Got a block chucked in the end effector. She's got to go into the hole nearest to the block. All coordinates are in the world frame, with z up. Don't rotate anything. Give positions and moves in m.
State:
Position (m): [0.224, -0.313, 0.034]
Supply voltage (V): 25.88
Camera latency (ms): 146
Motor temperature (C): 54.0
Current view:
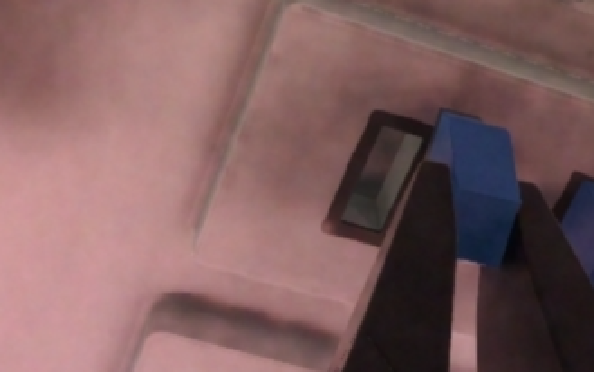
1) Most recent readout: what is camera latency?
146 ms
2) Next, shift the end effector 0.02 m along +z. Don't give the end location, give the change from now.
[0.000, 0.000, 0.020]
